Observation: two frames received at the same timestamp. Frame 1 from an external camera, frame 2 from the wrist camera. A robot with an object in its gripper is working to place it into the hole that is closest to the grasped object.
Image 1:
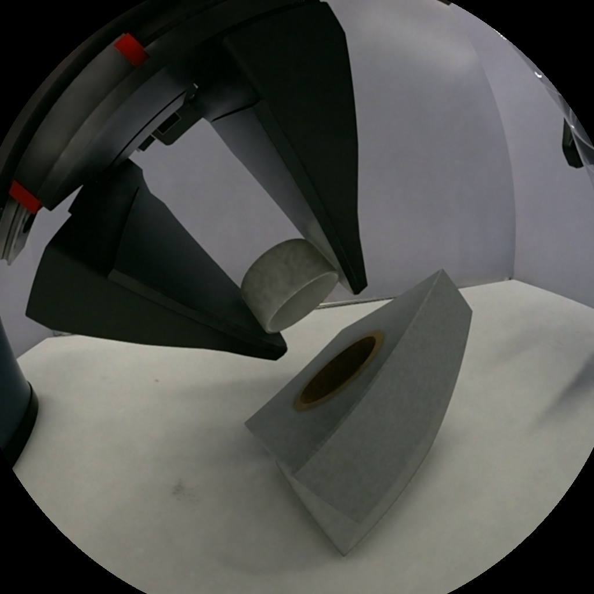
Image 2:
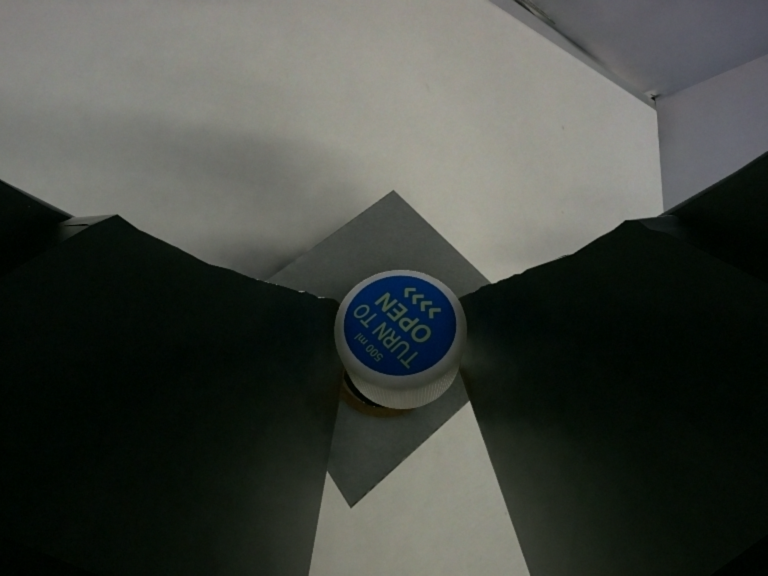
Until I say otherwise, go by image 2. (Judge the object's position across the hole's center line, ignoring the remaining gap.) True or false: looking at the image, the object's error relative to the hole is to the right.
True

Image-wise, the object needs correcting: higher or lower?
Higher

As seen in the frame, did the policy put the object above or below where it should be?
Below

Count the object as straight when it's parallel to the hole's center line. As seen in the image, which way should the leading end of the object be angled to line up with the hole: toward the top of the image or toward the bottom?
top

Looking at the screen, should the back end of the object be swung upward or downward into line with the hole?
downward

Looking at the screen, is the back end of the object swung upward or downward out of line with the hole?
upward
